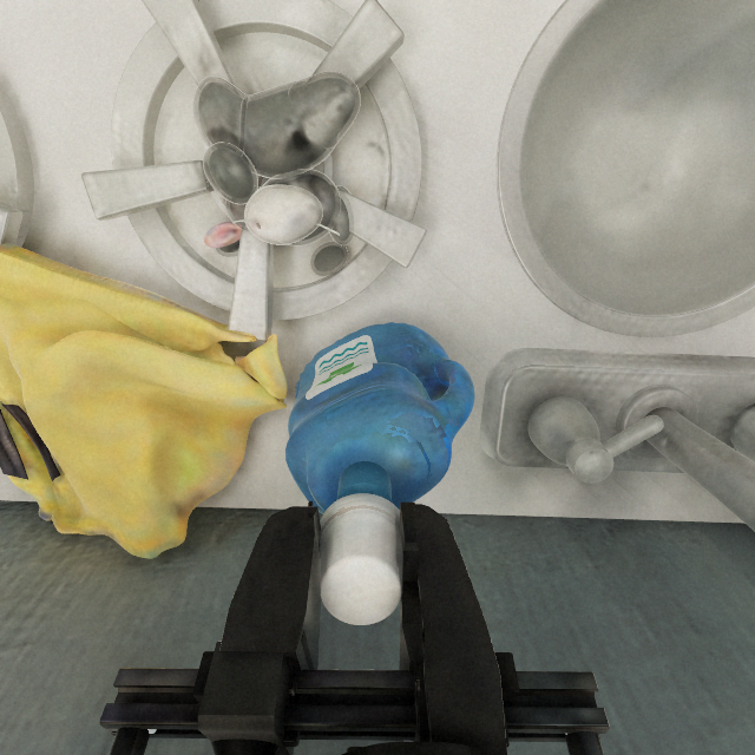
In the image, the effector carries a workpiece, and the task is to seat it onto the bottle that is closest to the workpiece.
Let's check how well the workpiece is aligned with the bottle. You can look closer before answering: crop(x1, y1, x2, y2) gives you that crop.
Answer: crop(300, 430, 470, 600)
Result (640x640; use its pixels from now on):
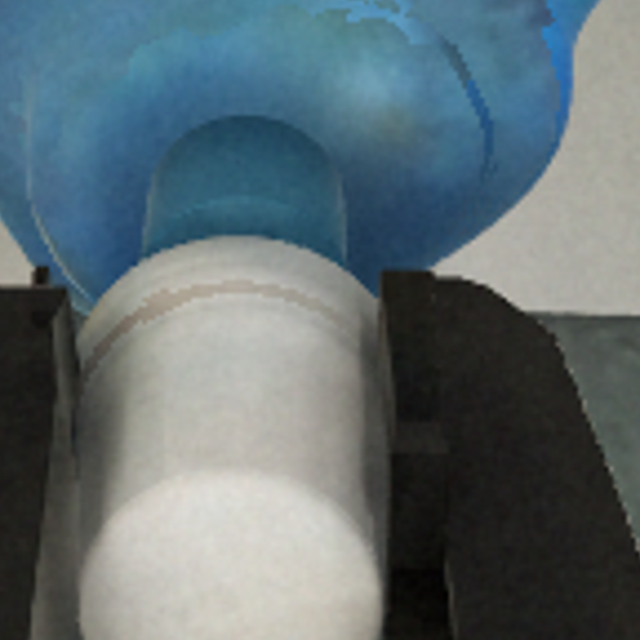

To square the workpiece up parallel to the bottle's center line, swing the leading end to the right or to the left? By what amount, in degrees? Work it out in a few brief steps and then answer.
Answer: Leading end at (238, 386)
20 mm back along its center line: (232, 566)
If it were straight, that would be at (229, 585)
The difference has a component of 1.8 px to the right
At about 15.9 px/mm, that's 1.8 / 15.9 = 0.1 mm
Its back end leans asin(0.1 / 20) = 0° that way
Answer: 0 deg

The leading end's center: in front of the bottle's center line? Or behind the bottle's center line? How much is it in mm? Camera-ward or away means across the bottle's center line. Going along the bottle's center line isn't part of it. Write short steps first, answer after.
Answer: Leading end at (238, 386), bottle at (242, 291)
Gap along the axis ≈ 1.5 mm
Pushed straight on, it lands at (238, 373)
Its miss has a component of 82.8 px away from the viewer
Scale that way ≈ 11.59 px/mm
Offset = 82.8 / 11.59 = 7.1 mm
Answer: 7.1 mm behind

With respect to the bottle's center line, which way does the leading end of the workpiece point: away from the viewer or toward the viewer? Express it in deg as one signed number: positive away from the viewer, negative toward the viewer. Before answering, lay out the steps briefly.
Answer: If it were straight, the workpiece would be seen about 37° from end-on
It's seen about 33° from end-on
Its back end leans 37 - 33 = 4° toward the viewer, so its leading end points away from the viewer
Answer: 4

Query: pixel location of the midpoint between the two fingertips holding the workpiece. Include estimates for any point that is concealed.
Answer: (239, 343)

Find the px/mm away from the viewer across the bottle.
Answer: 11.8

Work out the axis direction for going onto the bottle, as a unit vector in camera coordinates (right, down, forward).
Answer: [0.00, -0.32, 0.95]

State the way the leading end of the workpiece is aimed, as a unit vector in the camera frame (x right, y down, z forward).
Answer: [-0.01, -0.25, 0.97]

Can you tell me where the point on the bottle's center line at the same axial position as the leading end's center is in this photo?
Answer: (242, 302)
